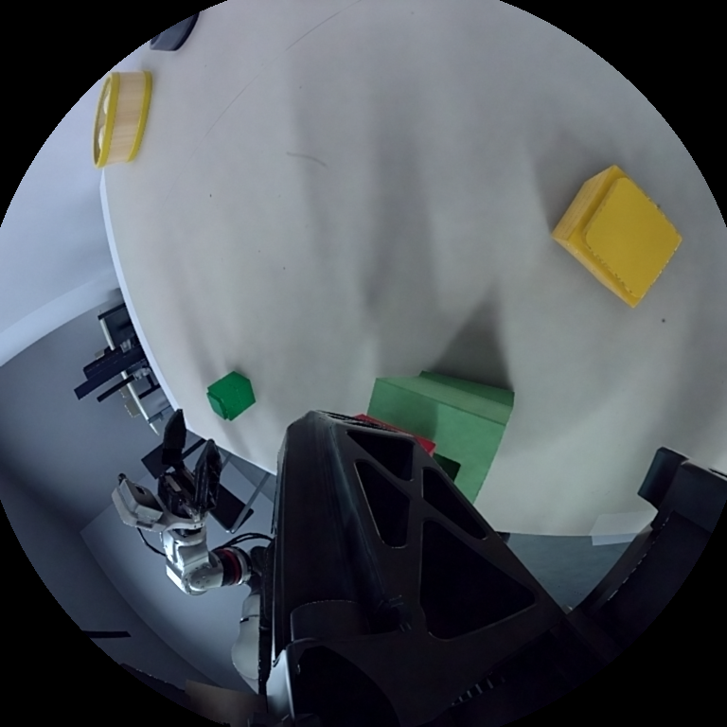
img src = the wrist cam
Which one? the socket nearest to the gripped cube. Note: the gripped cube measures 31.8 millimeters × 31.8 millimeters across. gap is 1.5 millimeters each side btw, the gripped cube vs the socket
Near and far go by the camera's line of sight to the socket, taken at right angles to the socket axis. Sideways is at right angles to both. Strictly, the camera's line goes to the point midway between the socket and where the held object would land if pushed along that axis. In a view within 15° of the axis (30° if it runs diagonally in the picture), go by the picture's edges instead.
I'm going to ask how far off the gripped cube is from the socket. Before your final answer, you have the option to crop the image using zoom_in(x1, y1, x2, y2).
zoom_in(260, 310, 530, 580)
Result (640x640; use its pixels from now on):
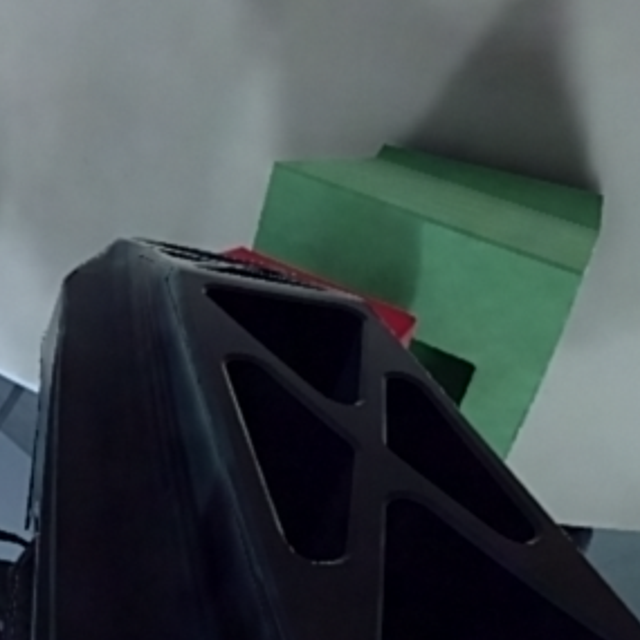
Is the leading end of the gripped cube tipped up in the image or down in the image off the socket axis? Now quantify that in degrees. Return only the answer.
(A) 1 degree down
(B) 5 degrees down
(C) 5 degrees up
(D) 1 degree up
C
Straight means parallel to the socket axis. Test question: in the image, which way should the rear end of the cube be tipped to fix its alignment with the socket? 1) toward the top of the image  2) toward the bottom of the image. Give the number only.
1
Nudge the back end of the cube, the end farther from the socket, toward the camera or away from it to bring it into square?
Away from it
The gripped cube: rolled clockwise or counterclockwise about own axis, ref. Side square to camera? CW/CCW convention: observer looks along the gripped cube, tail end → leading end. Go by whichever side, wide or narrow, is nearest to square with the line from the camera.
counterclockwise
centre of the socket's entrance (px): [349, 410]
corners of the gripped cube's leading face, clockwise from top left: [238, 244], [418, 316], [353, 481], [196, 402]
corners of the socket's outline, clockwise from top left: [292, 283], [477, 364], [402, 528], [245, 441]
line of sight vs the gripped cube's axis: 31 degrees
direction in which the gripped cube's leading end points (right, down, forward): [0.48, 0.01, 0.88]
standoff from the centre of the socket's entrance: 6.9 mm
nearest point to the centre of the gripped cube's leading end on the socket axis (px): [330, 425]
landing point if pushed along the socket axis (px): [316, 355]
